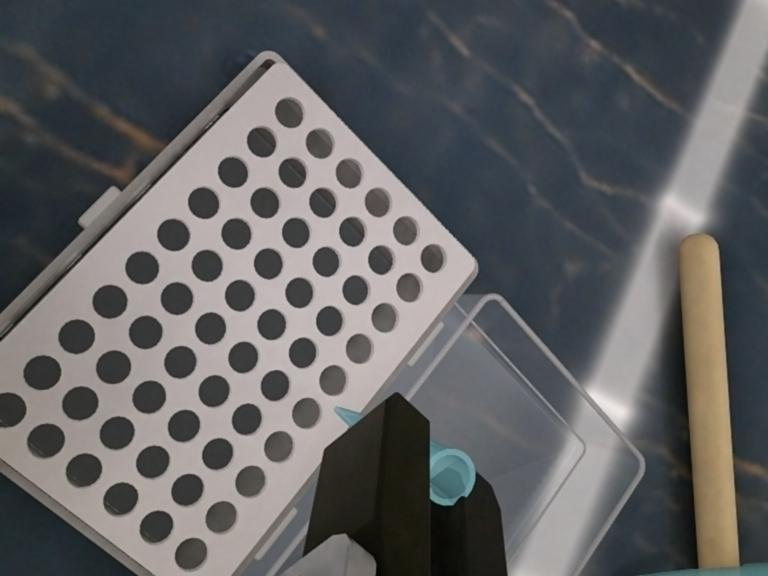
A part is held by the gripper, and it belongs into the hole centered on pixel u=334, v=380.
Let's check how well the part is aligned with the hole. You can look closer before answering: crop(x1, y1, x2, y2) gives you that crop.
crop(280, 350, 440, 510)
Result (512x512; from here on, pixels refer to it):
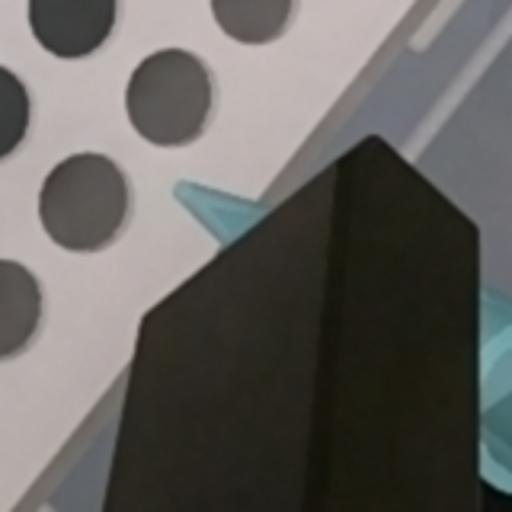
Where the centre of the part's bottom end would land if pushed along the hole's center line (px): [161, 183]
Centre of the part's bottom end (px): [182, 190]
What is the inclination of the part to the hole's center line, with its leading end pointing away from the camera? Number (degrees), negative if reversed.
3
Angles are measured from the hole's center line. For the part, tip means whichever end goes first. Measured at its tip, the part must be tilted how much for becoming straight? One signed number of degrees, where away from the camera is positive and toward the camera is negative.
-3°
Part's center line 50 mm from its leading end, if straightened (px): [467, 280]
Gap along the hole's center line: 4.8 mm
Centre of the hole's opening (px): [173, 97]
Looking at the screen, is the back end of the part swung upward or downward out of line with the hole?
downward
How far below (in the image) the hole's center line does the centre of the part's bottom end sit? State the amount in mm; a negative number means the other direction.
6.7
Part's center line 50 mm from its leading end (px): [413, 325]
